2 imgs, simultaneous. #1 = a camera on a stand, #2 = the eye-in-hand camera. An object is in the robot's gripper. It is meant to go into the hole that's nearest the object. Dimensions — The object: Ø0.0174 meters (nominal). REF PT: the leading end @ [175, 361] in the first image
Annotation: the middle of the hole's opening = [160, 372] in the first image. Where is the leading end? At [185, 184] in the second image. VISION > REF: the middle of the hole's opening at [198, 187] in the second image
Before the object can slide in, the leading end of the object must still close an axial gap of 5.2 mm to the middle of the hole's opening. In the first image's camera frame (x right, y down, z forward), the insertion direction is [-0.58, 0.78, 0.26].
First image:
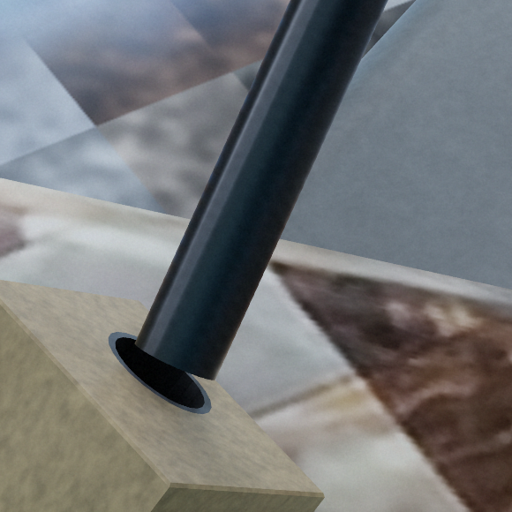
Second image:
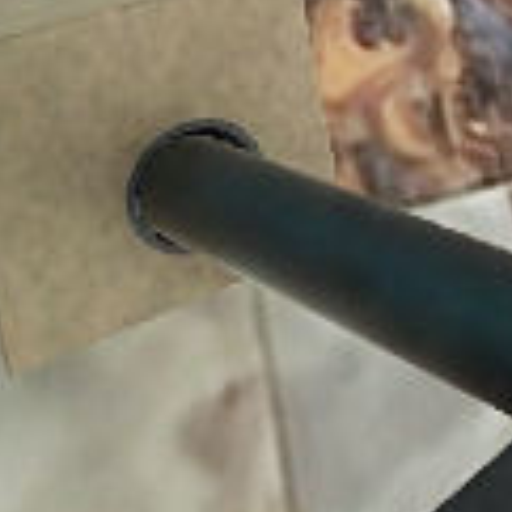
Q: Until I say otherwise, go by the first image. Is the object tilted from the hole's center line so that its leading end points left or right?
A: Right

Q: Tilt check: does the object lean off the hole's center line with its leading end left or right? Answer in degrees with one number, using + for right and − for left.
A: 12.5

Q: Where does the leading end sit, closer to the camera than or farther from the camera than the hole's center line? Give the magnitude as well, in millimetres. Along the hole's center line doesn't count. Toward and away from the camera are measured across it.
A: Closer, 4.3 mm

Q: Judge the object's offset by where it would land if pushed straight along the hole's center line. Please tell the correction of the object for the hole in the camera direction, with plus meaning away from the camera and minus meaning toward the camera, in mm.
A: +4.3 mm

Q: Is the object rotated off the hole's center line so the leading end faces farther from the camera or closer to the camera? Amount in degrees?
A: Closer, 10.5 degrees

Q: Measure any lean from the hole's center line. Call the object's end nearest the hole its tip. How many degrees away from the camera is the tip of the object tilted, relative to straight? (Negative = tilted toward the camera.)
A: -10.5°
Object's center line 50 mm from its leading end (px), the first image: [279, 131]
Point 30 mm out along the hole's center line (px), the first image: [247, 256]
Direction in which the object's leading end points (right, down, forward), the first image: [-0.41, 0.91, 0.07]
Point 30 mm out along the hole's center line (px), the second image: [244, 242]
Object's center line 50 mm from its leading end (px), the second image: [362, 263]
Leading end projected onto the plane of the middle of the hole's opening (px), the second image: [178, 176]
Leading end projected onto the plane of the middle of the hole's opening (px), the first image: [160, 381]
